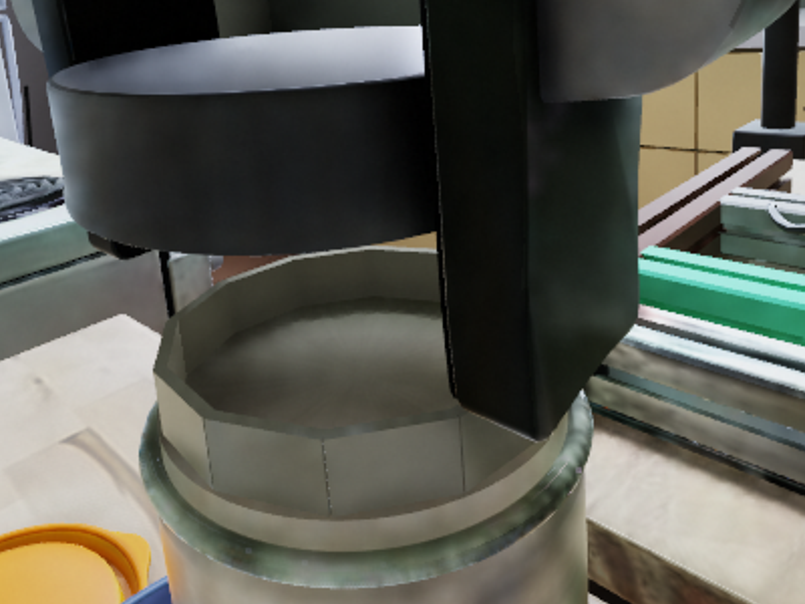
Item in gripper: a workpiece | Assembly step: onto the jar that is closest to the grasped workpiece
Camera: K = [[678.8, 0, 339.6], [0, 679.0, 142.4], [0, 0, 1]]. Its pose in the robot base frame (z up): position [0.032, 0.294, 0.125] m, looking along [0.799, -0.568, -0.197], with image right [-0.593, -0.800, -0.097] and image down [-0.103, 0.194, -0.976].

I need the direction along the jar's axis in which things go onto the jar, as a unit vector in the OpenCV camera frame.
[0.10, 0.98, 0.20]
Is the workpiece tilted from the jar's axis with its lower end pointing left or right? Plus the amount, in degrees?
Left, 1°
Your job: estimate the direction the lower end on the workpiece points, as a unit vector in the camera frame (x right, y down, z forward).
[0.07, 0.97, 0.24]
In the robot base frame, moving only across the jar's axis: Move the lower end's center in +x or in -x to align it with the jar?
-x
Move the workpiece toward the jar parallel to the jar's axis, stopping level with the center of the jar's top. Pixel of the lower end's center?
(324, 310)
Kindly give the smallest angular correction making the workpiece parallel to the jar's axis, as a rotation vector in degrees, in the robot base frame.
[0, 3, 0]
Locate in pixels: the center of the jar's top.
(353, 314)
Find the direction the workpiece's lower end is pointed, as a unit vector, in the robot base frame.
[0.05, -0.01, -1.00]
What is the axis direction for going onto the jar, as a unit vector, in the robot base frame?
[0.00, 0.00, -1.00]
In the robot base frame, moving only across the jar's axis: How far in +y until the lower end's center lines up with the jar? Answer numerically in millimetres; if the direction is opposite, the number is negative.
-2
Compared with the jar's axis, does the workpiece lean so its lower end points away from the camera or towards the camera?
Away
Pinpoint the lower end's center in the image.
(308, 163)
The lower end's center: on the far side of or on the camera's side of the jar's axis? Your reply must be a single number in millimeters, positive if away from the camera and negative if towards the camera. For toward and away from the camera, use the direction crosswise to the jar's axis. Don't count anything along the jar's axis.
2
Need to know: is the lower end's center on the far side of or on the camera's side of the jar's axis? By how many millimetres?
Far side, 2 mm
